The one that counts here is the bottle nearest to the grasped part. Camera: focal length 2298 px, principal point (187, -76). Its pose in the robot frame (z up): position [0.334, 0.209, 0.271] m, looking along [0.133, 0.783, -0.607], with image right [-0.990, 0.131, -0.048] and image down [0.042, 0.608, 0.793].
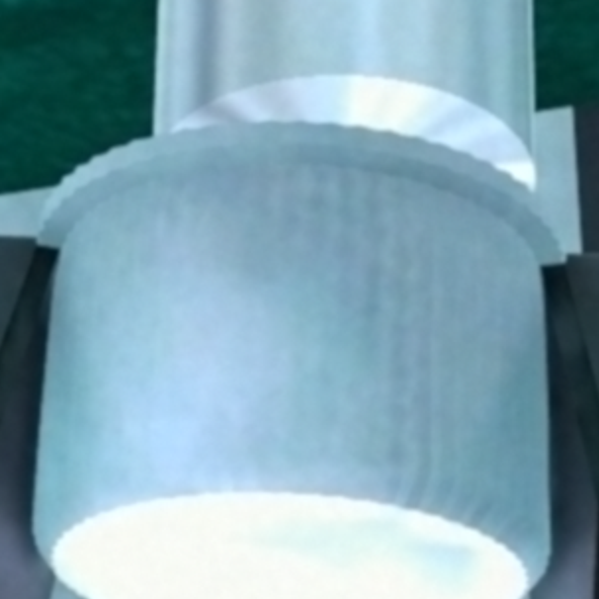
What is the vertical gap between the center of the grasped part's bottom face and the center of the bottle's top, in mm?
6
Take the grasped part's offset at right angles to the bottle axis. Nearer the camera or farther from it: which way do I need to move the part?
Farther from it.
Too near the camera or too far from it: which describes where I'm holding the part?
Too near the camera.
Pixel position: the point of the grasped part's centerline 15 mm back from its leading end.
(292, 464)
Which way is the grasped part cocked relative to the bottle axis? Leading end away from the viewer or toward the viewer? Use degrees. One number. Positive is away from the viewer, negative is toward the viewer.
-4
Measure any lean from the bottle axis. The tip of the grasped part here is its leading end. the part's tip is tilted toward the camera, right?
yes
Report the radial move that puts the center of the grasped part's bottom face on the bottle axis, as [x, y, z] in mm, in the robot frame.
[-2.7, 1.8, 0.0]
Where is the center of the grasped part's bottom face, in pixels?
(299, 246)
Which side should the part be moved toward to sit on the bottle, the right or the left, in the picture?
right
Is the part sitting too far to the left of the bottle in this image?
Yes
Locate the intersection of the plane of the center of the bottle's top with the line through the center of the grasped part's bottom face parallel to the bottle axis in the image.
(301, 172)
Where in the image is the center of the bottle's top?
(342, 185)
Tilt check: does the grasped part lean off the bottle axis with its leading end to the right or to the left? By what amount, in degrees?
1 deg right
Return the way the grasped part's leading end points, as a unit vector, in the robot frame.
[-0.02, -0.07, -1.00]
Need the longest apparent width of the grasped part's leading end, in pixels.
525
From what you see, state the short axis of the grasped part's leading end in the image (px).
229
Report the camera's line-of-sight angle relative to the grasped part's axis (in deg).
64
